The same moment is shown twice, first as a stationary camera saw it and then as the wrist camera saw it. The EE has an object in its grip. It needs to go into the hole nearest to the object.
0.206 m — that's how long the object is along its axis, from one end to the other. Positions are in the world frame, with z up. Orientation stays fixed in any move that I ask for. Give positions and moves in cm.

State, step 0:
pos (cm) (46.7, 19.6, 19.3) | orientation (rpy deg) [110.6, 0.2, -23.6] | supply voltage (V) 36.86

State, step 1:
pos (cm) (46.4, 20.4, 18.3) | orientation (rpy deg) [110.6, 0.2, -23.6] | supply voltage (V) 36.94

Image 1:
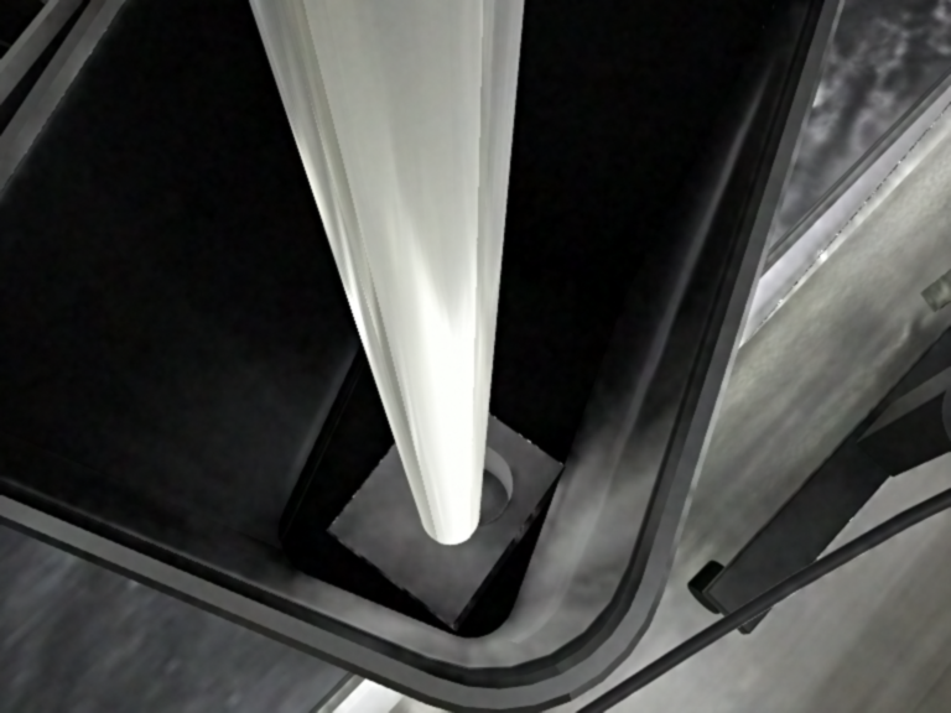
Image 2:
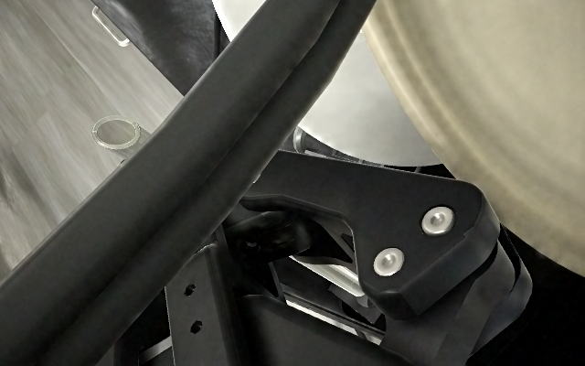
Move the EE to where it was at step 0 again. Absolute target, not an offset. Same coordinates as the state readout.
(46.7, 19.6, 19.3)

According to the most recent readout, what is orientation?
[110.6, 0.2, -23.6]

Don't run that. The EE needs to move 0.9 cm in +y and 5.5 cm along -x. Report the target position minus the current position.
(-5.5, 0.9, 0.0)
